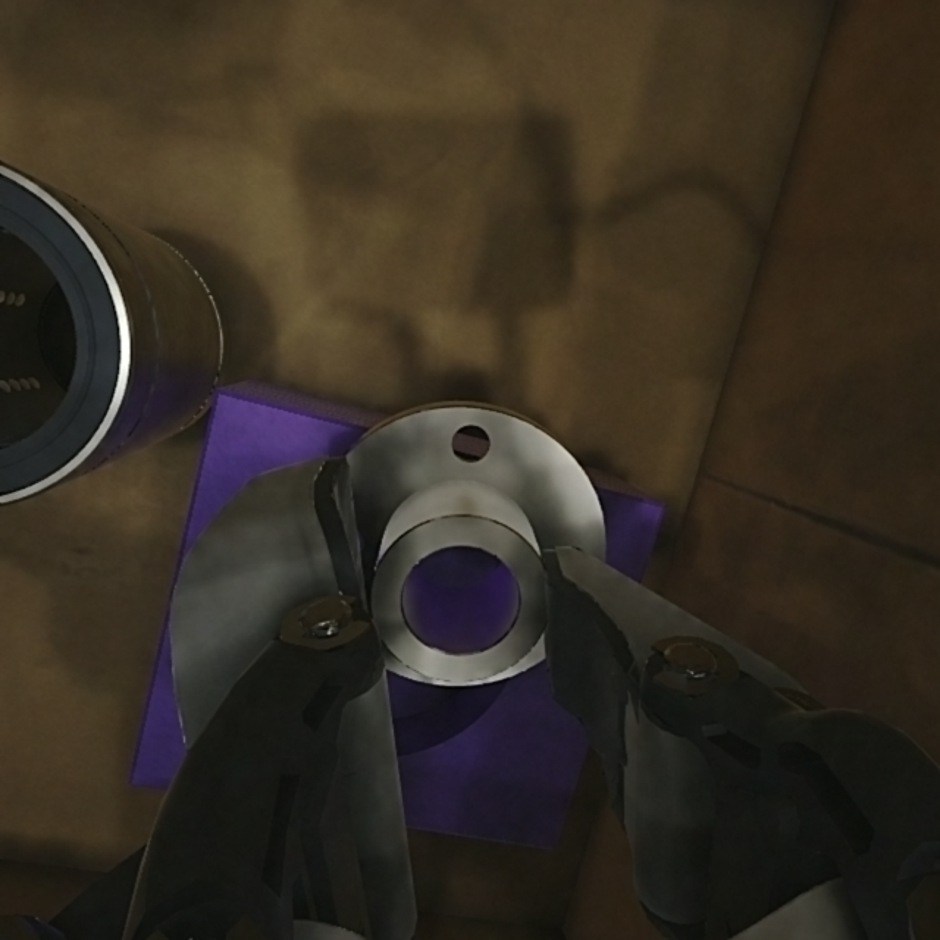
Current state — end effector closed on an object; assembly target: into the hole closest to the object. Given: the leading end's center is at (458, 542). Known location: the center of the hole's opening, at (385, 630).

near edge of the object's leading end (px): (434, 402)
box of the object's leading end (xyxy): [315, 401, 600, 669]
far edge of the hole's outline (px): (410, 753)
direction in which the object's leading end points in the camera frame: [-0.03, -0.25, 0.97]
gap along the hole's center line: 11.9 mm
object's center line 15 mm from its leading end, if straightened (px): (468, 566)

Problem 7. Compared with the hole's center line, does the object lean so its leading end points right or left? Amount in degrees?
7 degrees right

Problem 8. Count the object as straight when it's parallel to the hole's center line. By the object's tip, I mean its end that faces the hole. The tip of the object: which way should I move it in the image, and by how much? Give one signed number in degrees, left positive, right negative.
7°

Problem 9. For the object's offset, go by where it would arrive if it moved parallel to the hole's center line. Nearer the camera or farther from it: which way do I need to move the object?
Farther from it.

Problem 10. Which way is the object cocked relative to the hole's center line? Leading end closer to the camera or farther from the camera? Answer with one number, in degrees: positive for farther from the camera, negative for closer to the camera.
-3
